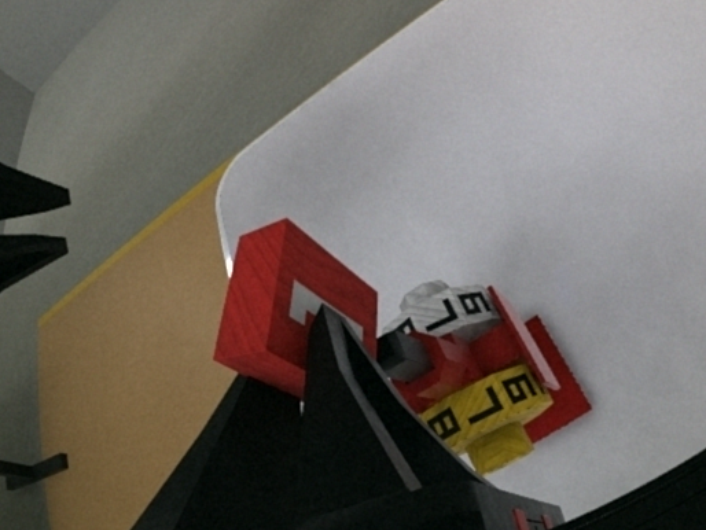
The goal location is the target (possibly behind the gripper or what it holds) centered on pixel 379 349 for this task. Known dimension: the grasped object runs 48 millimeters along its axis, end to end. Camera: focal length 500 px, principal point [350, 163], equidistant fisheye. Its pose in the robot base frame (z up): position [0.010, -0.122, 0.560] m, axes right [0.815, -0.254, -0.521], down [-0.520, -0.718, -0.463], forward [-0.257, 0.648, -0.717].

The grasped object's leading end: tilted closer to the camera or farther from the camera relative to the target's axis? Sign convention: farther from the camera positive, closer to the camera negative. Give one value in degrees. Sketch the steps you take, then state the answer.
If it were straight, the grasped object would be seen about 33° from end-on
It's seen about 41° from end-on
Its rear end leans 41 - 33 = 8° farther from the camera, so its leading end points closer to the camera
Final answer: -8
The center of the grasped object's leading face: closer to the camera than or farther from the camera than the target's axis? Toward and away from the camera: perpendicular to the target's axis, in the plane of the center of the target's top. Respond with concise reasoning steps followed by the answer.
Leading end at [352, 351], target at [379, 349]
Gap along the axis ≈ 6.5 mm
Pushed straight on, it lands at [362, 354]
Its miss has a component of 15.1 px farther from the camera
Scale that way ≈ 2.57 px/mm
Offset = 15.1 / 2.57 = 5.9 mm
Final answer: farther
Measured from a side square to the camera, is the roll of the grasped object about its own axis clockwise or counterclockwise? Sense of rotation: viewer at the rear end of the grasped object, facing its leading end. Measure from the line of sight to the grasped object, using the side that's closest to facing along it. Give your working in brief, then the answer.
Across its leading end, its midline runs from [348, 408] to [355, 298]
Square to the camera, that would run from [319, 401] to [383, 300]
So it's rolled about 36° counterclockwise
Final answer: counterclockwise
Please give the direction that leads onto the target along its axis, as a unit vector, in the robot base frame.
[0.00, 0.00, -1.00]
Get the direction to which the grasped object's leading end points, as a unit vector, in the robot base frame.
[0.00, -0.20, -0.98]
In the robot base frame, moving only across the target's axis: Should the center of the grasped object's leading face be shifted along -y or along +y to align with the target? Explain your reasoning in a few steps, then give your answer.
Move down in the image ≈ -3.3 mm, along [-0.64, -0.77, 0.00]
Move farther from the camera ≈ -5.9 mm, along [-0.77, 0.64, 0.00]
y: -3.3 × -0.77 + -5.9 × 0.64 = -1.2 mm
Final answer: -y
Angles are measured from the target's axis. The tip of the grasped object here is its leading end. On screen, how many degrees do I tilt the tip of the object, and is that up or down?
9°, up
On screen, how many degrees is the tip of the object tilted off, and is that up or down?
9°, down
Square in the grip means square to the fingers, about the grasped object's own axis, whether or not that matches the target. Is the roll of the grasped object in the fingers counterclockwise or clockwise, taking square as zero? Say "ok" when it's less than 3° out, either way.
clockwise
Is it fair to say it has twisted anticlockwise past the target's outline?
No
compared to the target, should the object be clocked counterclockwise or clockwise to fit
counterclockwise
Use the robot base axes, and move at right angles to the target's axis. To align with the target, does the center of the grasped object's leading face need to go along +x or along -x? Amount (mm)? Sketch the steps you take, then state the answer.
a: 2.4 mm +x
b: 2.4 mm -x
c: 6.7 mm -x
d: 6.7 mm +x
Move down in the image ≈ -3.3 mm, along [-0.64, -0.77, 0.00]
Move farther from the camera ≈ -5.9 mm, along [-0.77, 0.64, 0.00]
x: -3.3 × -0.64 + -5.9 × -0.77 = 6.7 mm
Final answer: d
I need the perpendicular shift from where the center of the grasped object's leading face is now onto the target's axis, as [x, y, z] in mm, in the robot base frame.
[6.6, -1.2, 0.0]
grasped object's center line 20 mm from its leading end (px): [314, 328]
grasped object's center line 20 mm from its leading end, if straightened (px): [316, 339]
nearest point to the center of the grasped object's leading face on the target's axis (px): [370, 346]
